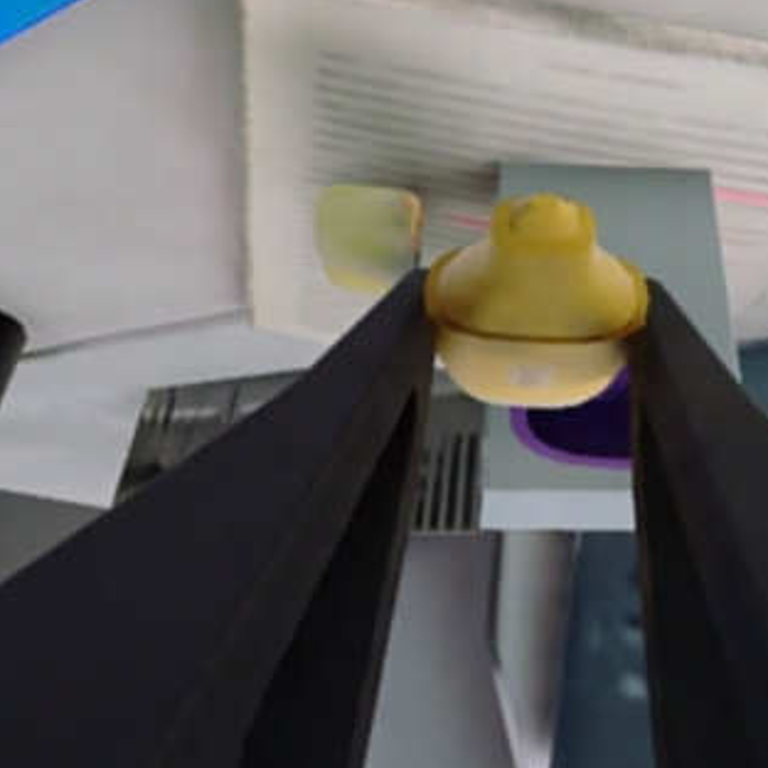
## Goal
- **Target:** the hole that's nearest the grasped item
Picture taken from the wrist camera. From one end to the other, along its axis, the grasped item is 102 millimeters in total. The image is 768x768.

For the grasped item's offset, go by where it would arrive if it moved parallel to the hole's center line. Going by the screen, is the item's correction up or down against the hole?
The correction is down on the screen.
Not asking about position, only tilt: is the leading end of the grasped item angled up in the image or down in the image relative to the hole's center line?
Up
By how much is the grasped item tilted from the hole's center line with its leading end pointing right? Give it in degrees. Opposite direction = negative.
3
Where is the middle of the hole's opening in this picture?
(610, 407)
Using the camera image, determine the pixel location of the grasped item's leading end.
(528, 372)
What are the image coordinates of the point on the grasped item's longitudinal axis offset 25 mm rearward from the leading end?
(530, 352)
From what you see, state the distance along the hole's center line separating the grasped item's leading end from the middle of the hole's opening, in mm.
9.5
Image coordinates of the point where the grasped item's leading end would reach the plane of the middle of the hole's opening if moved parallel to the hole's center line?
(525, 386)
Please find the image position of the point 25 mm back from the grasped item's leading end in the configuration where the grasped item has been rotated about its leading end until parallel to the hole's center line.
(538, 330)
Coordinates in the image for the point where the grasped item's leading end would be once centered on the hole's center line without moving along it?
(617, 395)
